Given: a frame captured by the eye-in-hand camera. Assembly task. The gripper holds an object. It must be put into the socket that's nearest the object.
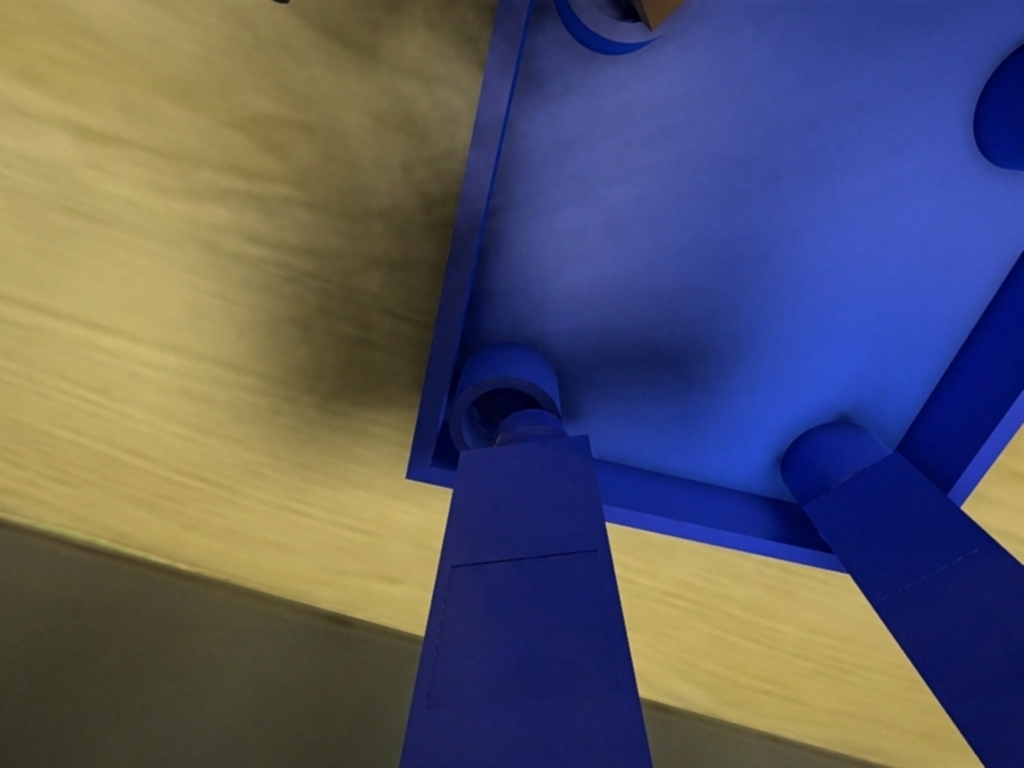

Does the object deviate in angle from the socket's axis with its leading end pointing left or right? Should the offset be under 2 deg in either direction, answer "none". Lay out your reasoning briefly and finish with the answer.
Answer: Leading end at x=532, y=439
50 mm back along its center line: x=534, y=572
If it were straight, that would be at x=533, y=571
The difference has a component of 1.1 px right
At about 5.07 px/mm, that's 1.1 / 5.07 = 0.2 mm
Its back end leans asin(0.2 / 50) = 0° that way
Answer: none

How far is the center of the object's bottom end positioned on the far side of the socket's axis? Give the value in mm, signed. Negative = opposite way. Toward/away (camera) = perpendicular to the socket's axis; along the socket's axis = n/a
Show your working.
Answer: Leading end at x=532, y=439, socket at x=505, y=427
Gap along the axis ≈ 1.5 mm
Pushed straight in, it lands at x=532, y=436
Its miss has a component of 7.9 px away from the camera
Scale that way ≈ 3.09 px/mm
Offset = 7.9 / 3.09 = 2.6 mm
Answer: 2.6
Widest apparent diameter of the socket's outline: 88 px
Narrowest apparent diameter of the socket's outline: 76 px
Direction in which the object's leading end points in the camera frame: [0.02, -0.44, 0.90]
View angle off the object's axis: 32 deg
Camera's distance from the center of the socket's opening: 15.5 cm
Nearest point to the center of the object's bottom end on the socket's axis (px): x=505, y=430
